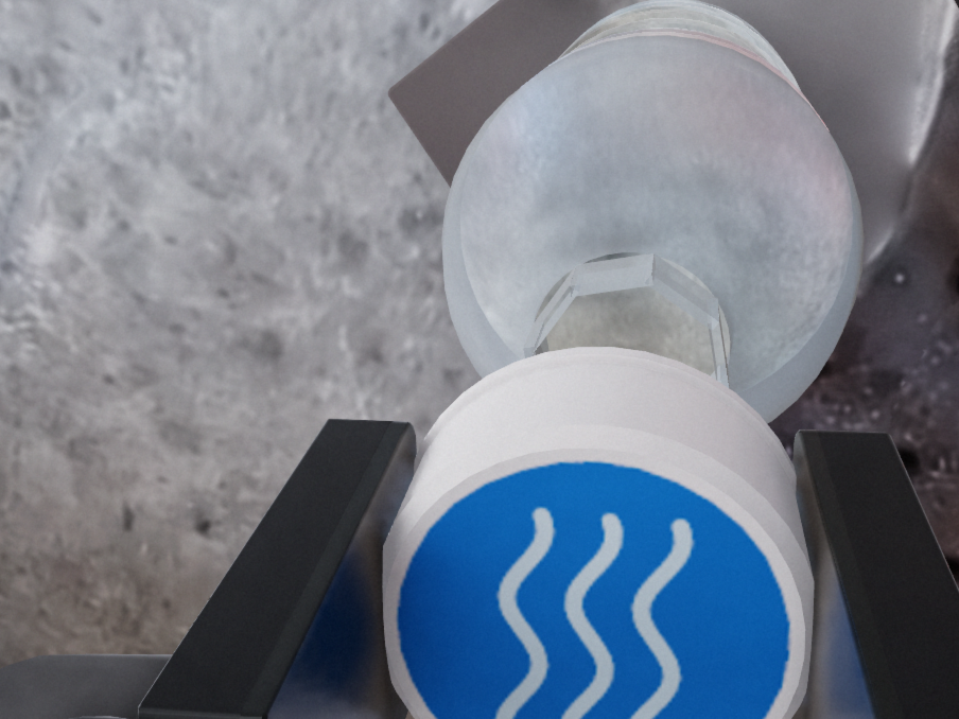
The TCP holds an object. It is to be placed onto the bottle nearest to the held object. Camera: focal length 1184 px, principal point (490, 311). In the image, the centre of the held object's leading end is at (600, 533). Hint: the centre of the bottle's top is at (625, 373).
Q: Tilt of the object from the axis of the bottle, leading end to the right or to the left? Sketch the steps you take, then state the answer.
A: Leading end at (600, 533)
10 mm back along its center line: (594, 604)
If it were straight, that would be at (590, 599)
The difference has a component of 4.0 px to the right
At about 14.19 px/mm, that's 4.0 / 14.19 = 0.3 mm
Its back end leans asin(0.3 / 10) = 2° that way, so its leading end points to the left
Answer: Left
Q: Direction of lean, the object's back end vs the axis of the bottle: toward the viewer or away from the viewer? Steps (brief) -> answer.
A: If it were straight, the object would be seen about 28° from end-on
It's seen about 30° from end-on
Its back end leans 30 - 28 = 2° away from the viewer, so its leading end points toward the viewer
Answer: Away
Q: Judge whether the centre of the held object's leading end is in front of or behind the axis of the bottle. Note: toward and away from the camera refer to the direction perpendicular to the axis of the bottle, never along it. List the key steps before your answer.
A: Leading end at (600, 533), bottle at (625, 373)
Gap along the axis ≈ 55.0 mm
Pushed straight on, it lands at (632, 321)
Its miss has a component of 51.8 px toward the viewer
Scale that way ≈ 7.64 px/mm
Offset = 51.8 / 7.64 = 6.8 mm
Answer: In front
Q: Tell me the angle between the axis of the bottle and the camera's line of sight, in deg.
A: 20
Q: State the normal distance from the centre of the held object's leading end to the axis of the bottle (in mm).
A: 6.8
